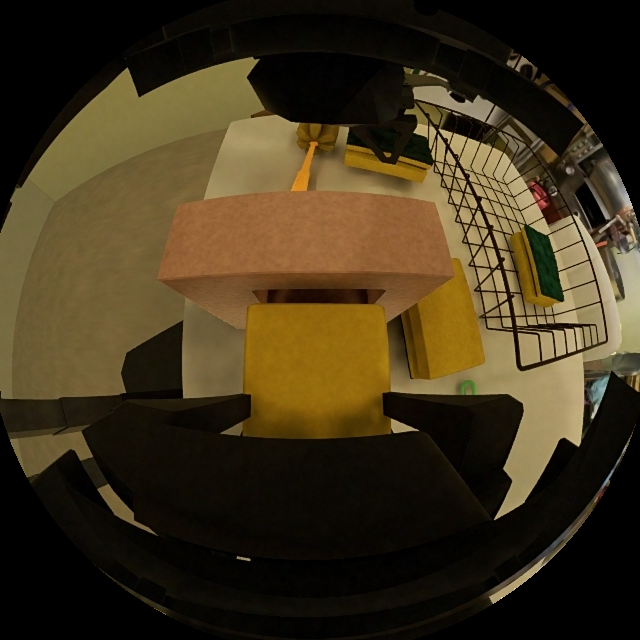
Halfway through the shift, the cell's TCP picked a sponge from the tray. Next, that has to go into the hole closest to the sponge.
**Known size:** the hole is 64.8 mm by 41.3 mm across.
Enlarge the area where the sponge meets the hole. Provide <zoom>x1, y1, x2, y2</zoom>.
<zoom>170, 250, 410, 490</zoom>
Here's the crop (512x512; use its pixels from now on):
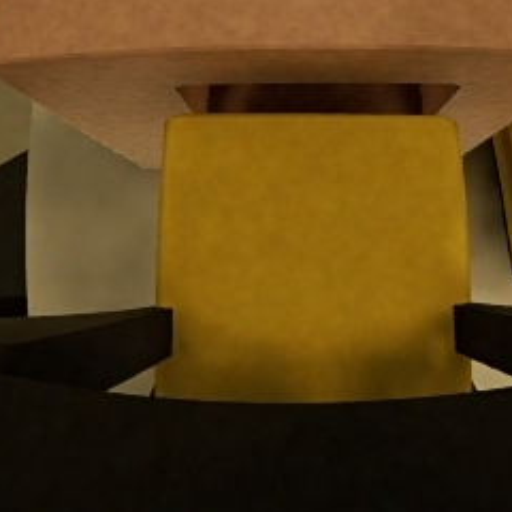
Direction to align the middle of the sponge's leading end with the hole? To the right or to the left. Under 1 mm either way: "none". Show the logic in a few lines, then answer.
Leading end at (310, 138), hole at (317, 110)
Gap along the axis ≈ 7.8 mm
Pushed straight in, it lands at (310, 108)
Its miss has a component of 6.8 px to the left
Scale that way ≈ 3.93 px/mm
Offset = 6.8 / 3.93 = 1.7 mm
Answer: Right
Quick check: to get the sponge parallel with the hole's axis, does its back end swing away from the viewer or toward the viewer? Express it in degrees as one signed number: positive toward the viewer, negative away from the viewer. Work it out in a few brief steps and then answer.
If it were straight, the sponge would be seen about 76° from end-on
It's seen about 72° from end-on
Its back end leans 76 - 72 = 4° toward the viewer, so its leading end points away from the viewer
Answer: -4
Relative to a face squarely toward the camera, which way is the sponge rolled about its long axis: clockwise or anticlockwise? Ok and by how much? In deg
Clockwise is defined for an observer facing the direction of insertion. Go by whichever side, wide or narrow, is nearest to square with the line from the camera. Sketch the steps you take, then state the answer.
Across its leading end, its midline runs from (186, 138) to (434, 138)
Square to the camera, that would run from (186, 139) to (434, 138)
So it's rolled about 1° clockwise
Answer: Clockwise, 1°
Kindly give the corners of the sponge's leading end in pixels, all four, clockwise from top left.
(165, 110), (456, 110), (417, 159), (201, 159)
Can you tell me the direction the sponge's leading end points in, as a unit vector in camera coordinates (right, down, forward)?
[-0.01, -0.96, 0.29]
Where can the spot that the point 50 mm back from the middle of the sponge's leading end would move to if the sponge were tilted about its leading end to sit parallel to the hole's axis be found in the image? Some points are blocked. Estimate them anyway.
(313, 342)
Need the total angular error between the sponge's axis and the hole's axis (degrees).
4°
